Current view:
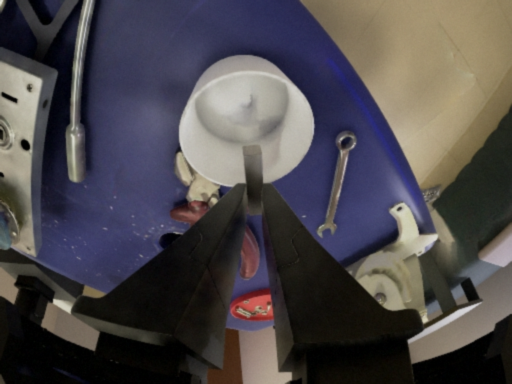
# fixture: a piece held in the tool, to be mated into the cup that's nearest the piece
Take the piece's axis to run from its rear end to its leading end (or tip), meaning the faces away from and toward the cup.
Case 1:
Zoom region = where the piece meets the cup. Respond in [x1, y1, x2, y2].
[70, 0, 340, 270]
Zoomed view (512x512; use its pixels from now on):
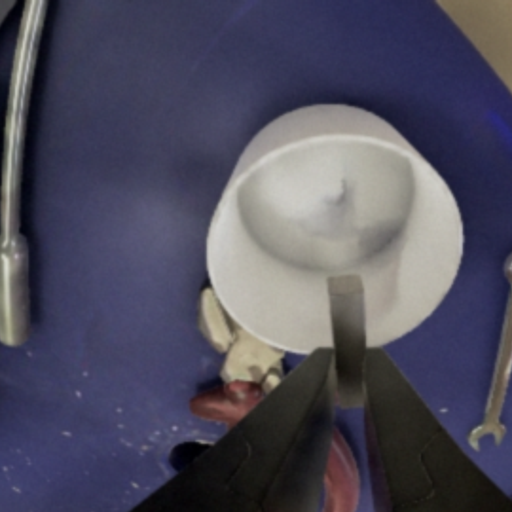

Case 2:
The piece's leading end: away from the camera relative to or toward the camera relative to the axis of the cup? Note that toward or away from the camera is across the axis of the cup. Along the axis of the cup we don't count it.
away

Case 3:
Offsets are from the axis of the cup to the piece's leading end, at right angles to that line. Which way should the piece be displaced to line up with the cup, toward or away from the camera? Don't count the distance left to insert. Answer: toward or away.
toward

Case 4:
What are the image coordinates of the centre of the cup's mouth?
[337, 260]

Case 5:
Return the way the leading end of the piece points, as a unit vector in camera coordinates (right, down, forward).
[-0.11, -0.67, 0.73]

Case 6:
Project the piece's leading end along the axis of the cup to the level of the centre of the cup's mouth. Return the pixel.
[339, 278]

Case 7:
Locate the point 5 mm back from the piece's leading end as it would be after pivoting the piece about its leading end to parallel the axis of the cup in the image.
[349, 351]

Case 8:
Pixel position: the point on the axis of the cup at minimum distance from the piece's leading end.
[345, 317]
